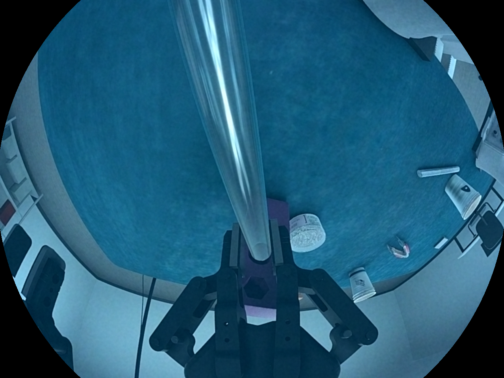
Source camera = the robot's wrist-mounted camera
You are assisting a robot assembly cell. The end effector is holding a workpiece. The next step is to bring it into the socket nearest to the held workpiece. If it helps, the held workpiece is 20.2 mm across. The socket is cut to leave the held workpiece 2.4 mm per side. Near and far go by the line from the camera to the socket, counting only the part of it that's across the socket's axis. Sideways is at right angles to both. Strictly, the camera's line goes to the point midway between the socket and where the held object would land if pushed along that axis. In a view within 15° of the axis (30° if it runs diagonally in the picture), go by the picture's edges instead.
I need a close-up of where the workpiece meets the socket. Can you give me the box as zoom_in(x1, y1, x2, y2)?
zoom_in(220, 200, 320, 300)
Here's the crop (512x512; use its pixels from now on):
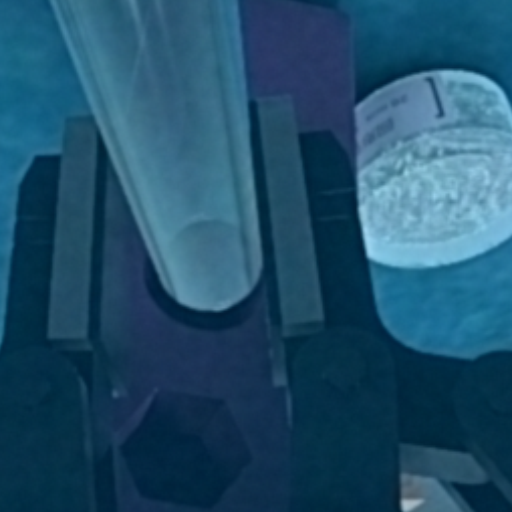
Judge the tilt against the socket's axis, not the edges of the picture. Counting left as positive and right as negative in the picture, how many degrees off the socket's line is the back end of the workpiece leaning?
12°
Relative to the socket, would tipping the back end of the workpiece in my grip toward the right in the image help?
Yes
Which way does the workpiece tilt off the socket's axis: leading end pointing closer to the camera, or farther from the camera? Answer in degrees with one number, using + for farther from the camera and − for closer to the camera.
+19
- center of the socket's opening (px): (205, 275)
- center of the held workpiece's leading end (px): (209, 262)
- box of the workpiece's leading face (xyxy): [157, 214, 262, 311]
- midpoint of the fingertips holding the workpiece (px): (187, 178)
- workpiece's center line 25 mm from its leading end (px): (198, 213)
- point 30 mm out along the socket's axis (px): (244, 188)
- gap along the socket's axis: 5.6 mm
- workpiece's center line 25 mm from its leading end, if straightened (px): (243, 187)
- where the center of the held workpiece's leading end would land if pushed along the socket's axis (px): (203, 276)
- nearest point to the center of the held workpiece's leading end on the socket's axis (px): (211, 260)
